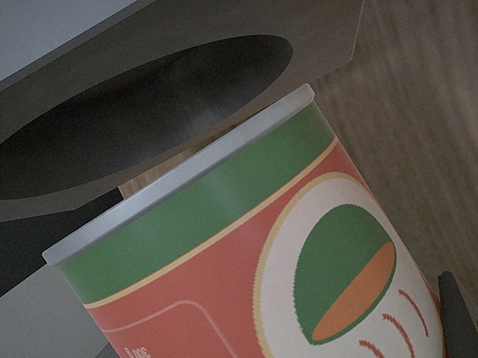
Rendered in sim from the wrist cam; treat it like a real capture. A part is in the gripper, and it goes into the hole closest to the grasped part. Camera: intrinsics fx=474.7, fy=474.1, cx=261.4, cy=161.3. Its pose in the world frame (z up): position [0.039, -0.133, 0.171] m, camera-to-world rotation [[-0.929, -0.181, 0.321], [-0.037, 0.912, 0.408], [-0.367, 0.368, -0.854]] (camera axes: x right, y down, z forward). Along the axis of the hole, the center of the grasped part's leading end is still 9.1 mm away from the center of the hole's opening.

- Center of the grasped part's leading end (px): (180, 163)
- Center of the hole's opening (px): (149, 126)
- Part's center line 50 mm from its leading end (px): (298, 342)
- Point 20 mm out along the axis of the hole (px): (191, 210)
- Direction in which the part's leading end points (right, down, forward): [-0.54, -0.84, -0.08]
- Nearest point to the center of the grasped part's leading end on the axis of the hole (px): (168, 164)
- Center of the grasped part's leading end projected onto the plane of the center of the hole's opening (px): (163, 128)
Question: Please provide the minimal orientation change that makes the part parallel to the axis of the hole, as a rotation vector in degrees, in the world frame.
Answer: [8, 7, 0]
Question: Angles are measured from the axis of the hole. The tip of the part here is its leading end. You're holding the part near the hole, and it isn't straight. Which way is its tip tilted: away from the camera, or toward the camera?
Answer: toward
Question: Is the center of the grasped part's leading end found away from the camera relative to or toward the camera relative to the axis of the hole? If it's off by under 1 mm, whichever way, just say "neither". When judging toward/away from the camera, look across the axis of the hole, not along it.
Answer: Away
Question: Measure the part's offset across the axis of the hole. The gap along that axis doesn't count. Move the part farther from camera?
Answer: No
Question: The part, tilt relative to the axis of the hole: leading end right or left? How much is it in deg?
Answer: Left, 7°
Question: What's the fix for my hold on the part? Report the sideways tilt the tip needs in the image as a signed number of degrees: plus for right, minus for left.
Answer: 7°
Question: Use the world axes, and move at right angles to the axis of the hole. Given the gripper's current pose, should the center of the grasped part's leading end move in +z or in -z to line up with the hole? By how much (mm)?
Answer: +z, 7.1 mm
